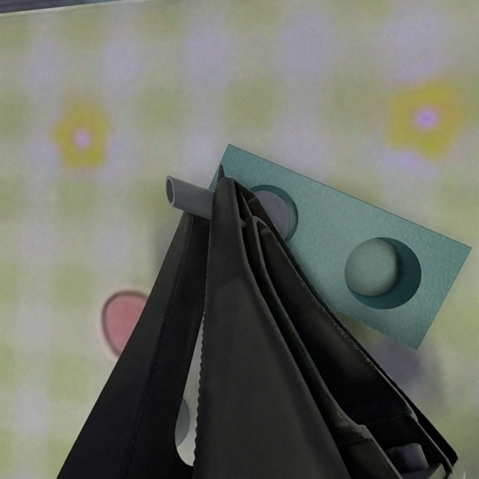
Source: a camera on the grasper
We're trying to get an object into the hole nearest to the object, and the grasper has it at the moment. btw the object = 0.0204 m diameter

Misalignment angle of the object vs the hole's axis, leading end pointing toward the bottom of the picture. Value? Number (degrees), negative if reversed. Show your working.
Leading end at (260, 222)
30 mm back along its center line: (210, 204)
If it were straight, that would be at (240, 215)
The difference has a component of 12.0 px toward the top of the picture
At about 4.0 px/mm, that's 12.0 / 4.0 = 3.0 mm
Its back end leans asin(3.0 / 30) = 6° that way, so its leading end points toward the bottom of the picture
So: 6
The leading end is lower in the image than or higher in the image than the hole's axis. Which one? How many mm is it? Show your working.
Leading end at (260, 222), hole at (264, 218)
Gap along the axis ≈ 6.4 mm
Pushed straight in, it lands at (264, 223)
Its miss has a component of 4.7 px toward the bottom of the picture
Scale that way ≈ 2.89 px/mm
Offset = 4.7 / 2.89 = 1.6 mm
So: 1.6 mm lower
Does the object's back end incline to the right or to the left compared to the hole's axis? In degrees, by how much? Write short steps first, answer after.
Leading end at (260, 222)
30 mm back along its center line: (210, 204)
If it were straight, that would be at (240, 215)
The difference has a component of 31.9 px to the left
At about 3.86 px/mm, that's 31.9 / 3.86 = 8.3 mm
Its back end leans asin(8.3 / 30) = 16° that way, so its leading end points to the right
So: 16° left
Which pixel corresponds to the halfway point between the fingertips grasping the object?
(218, 202)
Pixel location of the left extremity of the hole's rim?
(231, 218)
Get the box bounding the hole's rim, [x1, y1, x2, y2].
[231, 184, 298, 251]
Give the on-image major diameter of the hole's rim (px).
68
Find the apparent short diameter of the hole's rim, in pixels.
66
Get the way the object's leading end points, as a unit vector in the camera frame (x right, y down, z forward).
[0.49, 0.10, 0.87]
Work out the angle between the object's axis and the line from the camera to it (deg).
27
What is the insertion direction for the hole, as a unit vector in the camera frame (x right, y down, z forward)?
[0.23, 0.00, 0.97]
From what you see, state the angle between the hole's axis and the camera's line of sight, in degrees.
10
